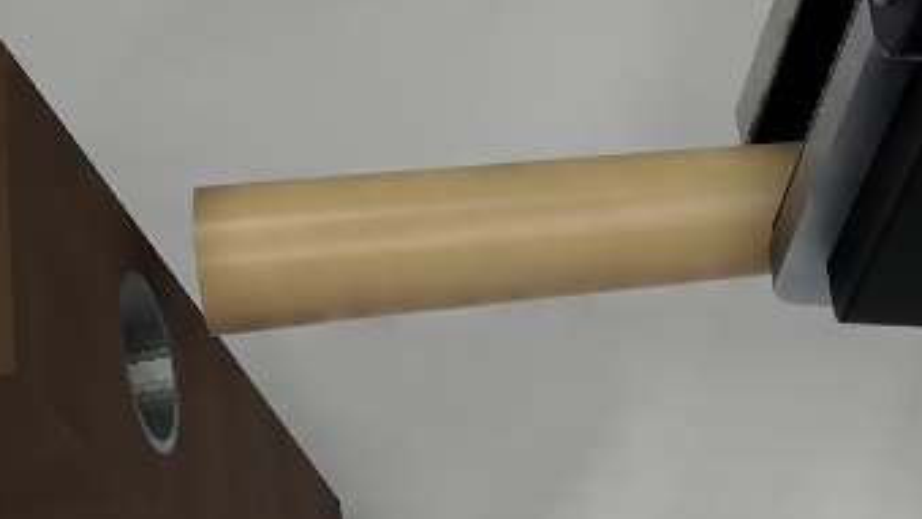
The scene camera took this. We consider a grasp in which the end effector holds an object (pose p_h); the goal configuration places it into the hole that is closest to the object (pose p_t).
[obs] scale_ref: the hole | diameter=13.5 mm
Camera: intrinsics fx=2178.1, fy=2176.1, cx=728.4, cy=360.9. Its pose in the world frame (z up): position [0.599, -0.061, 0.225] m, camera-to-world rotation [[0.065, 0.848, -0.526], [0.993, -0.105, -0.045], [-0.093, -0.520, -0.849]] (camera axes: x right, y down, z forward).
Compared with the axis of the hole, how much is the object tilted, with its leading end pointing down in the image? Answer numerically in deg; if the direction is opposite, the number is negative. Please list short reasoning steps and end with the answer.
Leading end at [204, 261]
30 mm back along its center line: [552, 229]
If it were straight, that would be at [547, 201]
The difference has a component of 27.5 px down in the image
At about 11.54 px/mm, that's 27.5 / 11.54 = 2.4 mm
Its rear end leans asin(2.4 / 30) = 5° that way, so its leading end points up in the image
Final answer: -5
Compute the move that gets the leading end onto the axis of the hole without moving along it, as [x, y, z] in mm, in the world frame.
[9.3, 0.7, -0.1]
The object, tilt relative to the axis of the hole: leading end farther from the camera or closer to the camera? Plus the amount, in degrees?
Closer, 7°
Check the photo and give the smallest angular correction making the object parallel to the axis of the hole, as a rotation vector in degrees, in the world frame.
[8, 1, 0]
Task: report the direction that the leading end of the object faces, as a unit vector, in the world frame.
[0.08, -0.99, 0.14]
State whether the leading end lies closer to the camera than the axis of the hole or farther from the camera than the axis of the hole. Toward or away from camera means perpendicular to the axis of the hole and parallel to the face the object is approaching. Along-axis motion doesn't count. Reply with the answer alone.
Farther
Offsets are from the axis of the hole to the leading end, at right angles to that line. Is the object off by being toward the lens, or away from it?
Away from the lens, 5.4 mm.
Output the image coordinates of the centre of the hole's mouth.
[149, 362]
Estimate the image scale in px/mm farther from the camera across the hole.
3.2
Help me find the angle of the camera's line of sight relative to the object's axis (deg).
84°
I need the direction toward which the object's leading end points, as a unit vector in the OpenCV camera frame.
[-0.99, 0.10, -0.12]
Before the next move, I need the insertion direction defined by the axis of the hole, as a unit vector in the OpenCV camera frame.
[-0.99, 0.17, 0.00]
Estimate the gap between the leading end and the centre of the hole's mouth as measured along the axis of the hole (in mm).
4.9 mm
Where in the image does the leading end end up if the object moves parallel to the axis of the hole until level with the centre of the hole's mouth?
[149, 271]
